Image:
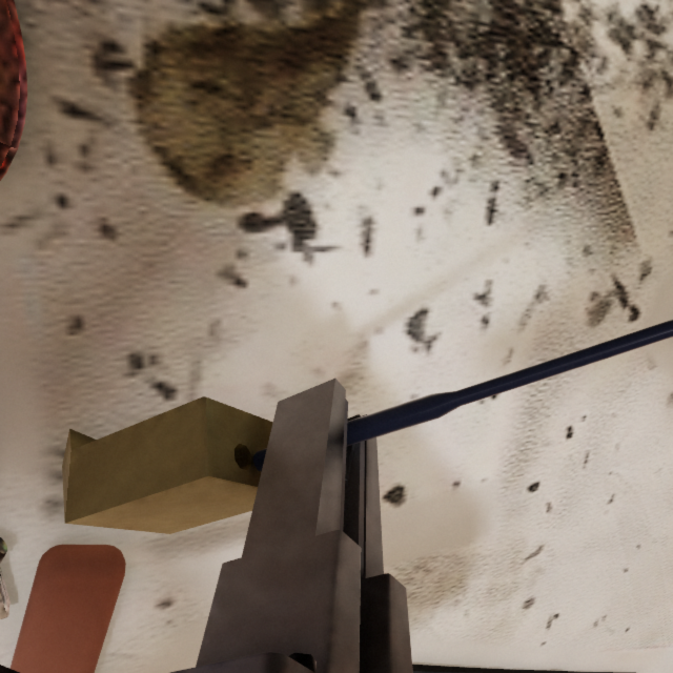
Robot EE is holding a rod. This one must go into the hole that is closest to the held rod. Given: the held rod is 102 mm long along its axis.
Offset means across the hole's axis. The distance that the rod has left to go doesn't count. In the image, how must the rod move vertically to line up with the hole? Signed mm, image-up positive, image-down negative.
+2 mm

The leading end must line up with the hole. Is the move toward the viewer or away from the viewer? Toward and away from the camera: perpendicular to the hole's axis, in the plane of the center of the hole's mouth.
Toward

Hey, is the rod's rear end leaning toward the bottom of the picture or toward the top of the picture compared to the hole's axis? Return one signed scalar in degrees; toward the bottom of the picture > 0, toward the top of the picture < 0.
0
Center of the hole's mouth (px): x=243, y=456
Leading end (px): x=260, y=461
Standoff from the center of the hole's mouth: 1 mm
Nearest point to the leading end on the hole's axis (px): x=245, y=455
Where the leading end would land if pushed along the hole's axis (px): x=257, y=462
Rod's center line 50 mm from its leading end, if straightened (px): x=453, y=398
